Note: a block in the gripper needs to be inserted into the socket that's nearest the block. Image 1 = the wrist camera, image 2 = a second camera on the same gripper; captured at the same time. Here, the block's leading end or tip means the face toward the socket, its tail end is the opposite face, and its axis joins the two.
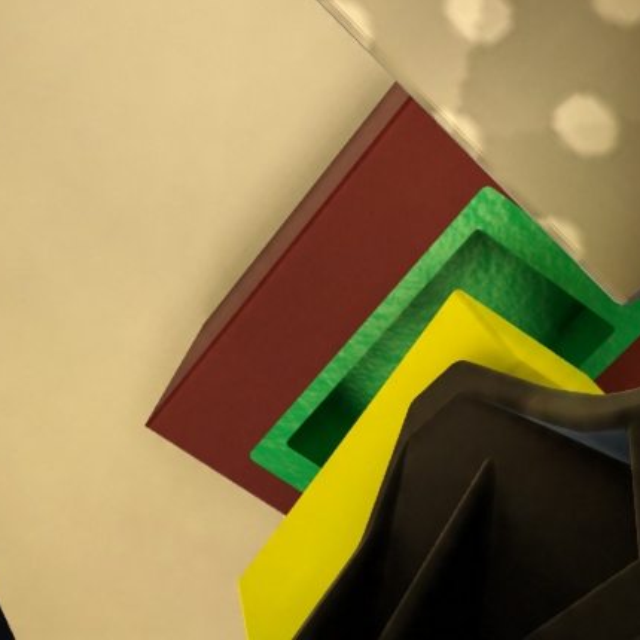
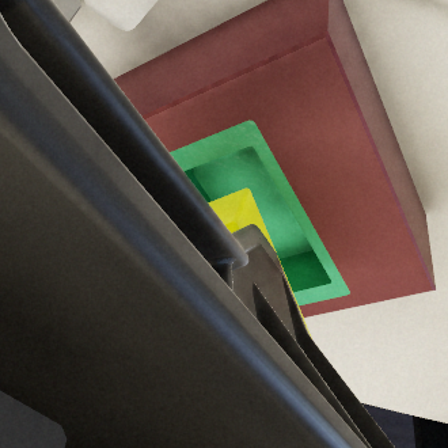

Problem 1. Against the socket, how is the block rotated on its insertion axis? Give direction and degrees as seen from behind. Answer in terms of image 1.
Clockwise 2°
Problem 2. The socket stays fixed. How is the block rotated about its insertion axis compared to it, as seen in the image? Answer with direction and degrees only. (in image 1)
clockwise 2 degrees
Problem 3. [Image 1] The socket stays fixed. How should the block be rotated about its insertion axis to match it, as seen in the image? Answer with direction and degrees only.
counterclockwise 2 degrees
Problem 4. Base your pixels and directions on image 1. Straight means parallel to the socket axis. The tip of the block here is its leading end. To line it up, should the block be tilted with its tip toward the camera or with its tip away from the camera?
Tilt it 15° with its tip toward the camera.
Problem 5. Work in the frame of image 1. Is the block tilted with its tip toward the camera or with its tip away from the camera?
It's tilted 15° with its tip away from the camera.
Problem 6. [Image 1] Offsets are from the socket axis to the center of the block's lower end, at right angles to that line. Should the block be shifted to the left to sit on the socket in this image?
No
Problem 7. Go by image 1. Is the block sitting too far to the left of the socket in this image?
Yes
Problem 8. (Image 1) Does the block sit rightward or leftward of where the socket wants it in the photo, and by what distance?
Leftward, 1.5 mm
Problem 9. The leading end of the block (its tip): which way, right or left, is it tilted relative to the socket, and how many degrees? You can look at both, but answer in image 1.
Left, 19°
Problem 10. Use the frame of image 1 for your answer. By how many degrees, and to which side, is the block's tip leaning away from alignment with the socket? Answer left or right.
19 degrees, left
